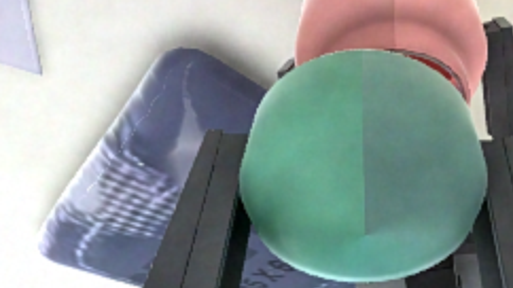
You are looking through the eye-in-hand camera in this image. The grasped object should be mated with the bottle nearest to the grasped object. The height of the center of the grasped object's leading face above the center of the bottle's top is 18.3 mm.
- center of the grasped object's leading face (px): (365, 144)
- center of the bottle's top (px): (393, 107)
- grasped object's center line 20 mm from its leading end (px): (365, 183)
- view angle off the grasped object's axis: 36°
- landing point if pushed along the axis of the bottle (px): (365, 107)
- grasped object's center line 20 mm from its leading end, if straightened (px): (364, 192)

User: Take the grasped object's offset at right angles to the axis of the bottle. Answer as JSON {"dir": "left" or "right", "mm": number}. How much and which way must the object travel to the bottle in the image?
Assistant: {"dir": "right", "mm": 10}

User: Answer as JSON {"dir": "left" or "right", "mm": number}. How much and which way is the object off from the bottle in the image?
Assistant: {"dir": "left", "mm": 10}

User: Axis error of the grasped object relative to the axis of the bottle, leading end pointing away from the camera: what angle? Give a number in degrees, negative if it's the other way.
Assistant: 12

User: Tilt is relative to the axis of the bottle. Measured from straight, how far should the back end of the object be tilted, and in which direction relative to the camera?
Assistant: 12°, away from the camera

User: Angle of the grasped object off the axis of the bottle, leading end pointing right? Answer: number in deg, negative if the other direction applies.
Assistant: -1

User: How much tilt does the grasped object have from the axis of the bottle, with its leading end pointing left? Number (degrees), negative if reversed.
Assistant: 1
